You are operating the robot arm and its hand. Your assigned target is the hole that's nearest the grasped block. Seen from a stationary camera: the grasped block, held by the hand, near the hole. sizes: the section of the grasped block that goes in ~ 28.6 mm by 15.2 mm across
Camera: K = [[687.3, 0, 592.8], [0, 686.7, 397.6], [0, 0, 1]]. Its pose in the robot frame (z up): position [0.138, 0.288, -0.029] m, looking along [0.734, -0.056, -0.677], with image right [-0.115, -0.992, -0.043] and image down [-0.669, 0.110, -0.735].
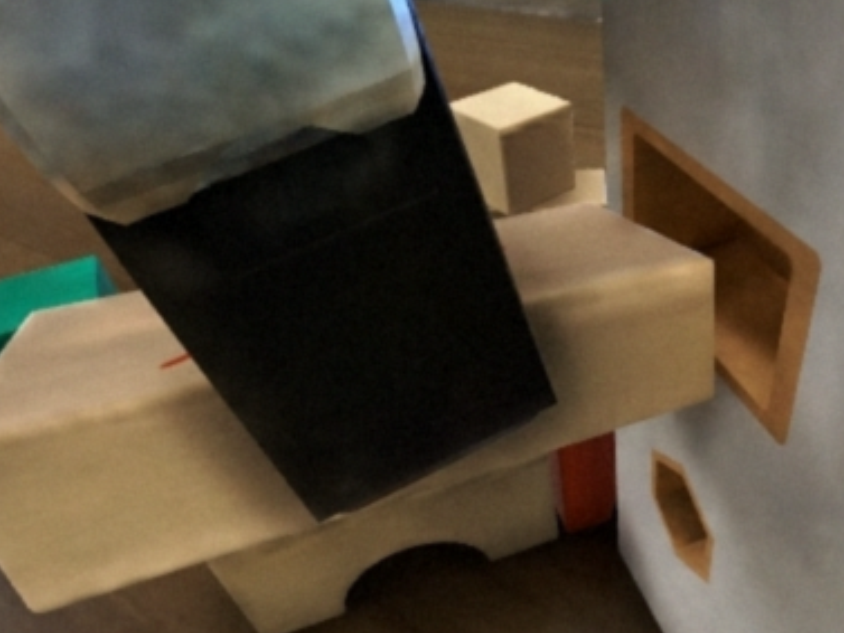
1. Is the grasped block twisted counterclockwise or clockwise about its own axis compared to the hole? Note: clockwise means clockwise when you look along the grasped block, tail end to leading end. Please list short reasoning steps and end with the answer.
Across its leading end, its midline runs from (645, 223) to (651, 349)
Matched to the hole, that would run from (652, 228) to (644, 343)
So it's rolled about 12° counterclockwise
=> Counterclockwise
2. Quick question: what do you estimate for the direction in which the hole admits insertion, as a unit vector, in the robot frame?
[0.28, -0.96, 0.00]
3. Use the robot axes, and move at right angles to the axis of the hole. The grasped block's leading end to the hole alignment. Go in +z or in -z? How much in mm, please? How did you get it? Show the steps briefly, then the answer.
Move down in the image ≈ -1.5 mm, along [-0.57, -0.16, -0.81]
Move away from the camera ≈ -6.3 mm, along [0.78, 0.22, -0.59]
z: -1.5 × -0.81 + -6.3 × -0.59 = 4.9 mm
=> 4.9 mm +z
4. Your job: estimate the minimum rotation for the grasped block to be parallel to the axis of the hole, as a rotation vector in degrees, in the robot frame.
[-3, -1, -2]
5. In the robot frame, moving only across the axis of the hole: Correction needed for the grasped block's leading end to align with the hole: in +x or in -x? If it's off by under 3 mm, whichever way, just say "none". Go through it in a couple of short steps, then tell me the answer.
Move down in the image ≈ -1.5 mm, along [-0.57, -0.16, -0.81]
Move away from the camera ≈ -6.3 mm, along [0.78, 0.22, -0.59]
x: -1.5 × -0.57 + -6.3 × 0.78 = -4.1 mm
=> -x
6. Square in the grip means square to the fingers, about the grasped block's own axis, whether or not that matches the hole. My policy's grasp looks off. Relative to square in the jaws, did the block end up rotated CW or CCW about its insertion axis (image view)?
CCW
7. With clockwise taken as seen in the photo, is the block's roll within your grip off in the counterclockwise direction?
Yes
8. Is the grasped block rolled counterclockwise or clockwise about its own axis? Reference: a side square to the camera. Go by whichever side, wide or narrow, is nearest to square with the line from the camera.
Clockwise
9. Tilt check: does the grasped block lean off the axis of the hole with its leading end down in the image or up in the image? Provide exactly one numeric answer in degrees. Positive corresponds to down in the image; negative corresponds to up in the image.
1
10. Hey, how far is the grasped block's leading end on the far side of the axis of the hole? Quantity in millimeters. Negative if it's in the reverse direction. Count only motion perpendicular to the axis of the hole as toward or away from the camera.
6.3
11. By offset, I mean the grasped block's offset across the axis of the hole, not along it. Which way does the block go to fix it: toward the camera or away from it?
Toward the camera, 6.3 mm.
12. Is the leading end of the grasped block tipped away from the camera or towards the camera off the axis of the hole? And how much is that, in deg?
4 deg away
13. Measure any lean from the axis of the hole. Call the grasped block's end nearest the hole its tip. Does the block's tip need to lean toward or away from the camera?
It needs to lean toward the camera.
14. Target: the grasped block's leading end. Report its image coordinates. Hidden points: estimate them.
(648, 289)
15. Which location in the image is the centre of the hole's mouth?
(695, 262)
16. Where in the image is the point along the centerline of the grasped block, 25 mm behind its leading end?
(432, 344)
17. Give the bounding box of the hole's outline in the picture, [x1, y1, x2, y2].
[633, 130, 794, 414]
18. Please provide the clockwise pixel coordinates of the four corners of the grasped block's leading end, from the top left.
(591, 198), (718, 258), (717, 400), (600, 310)
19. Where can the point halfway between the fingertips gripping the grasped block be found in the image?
(397, 369)
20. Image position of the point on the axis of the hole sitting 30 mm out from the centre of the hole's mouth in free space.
(416, 338)
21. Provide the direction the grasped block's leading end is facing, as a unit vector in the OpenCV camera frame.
[0.91, -0.27, 0.32]
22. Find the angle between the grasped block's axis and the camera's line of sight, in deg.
65
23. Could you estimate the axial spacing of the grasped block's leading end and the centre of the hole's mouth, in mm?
3.5
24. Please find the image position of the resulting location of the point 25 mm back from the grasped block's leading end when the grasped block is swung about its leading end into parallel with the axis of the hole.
(432, 349)
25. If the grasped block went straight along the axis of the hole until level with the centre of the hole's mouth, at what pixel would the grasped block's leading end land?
(675, 282)
